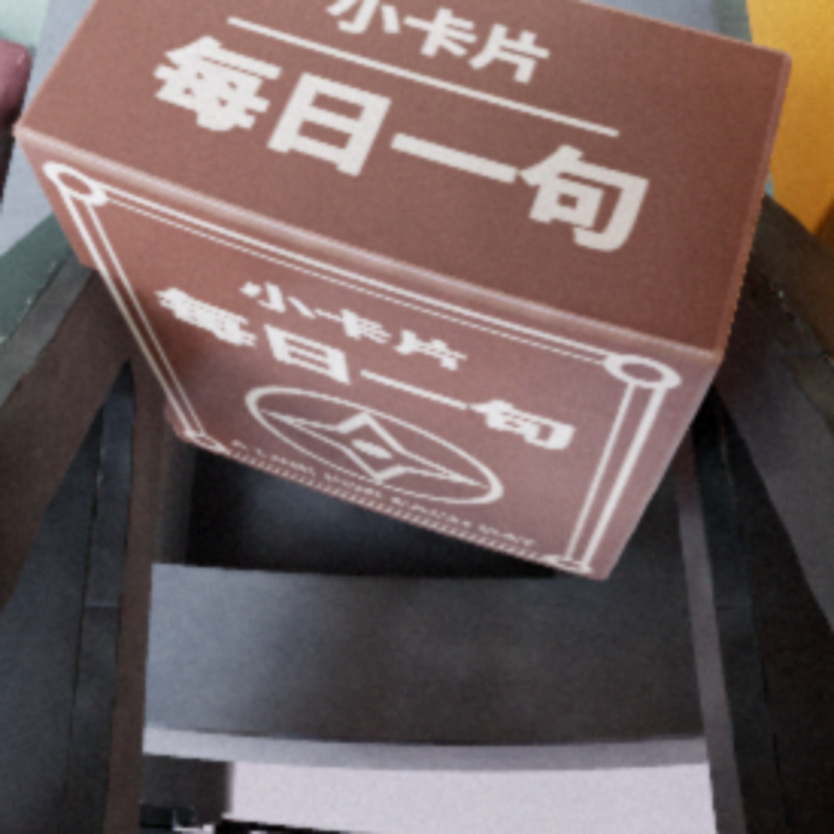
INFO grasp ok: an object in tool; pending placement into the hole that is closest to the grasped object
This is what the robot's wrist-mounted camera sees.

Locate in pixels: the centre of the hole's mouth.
(352, 463)
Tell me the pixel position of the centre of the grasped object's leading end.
(423, 417)
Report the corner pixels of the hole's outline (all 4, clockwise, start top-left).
(151, 346), (568, 358), (574, 577), (125, 560)
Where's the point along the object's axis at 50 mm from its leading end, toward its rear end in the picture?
(409, 142)
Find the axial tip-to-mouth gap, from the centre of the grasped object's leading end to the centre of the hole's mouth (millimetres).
14.5 mm
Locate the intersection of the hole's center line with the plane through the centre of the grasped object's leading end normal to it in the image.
(340, 418)
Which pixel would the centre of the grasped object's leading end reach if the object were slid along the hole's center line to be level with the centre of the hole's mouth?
(426, 462)
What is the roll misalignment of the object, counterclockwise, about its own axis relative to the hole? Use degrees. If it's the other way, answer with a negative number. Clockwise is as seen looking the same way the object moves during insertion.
-18
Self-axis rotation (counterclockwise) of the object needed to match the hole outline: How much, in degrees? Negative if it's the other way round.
18
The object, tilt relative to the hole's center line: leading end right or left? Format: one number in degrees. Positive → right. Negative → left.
0
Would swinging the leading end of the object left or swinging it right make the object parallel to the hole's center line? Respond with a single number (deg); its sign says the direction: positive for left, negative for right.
0
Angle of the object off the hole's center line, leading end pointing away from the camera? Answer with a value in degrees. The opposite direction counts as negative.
0
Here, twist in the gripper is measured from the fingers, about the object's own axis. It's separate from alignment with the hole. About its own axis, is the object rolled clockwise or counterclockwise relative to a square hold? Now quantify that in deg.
clockwise, 21°
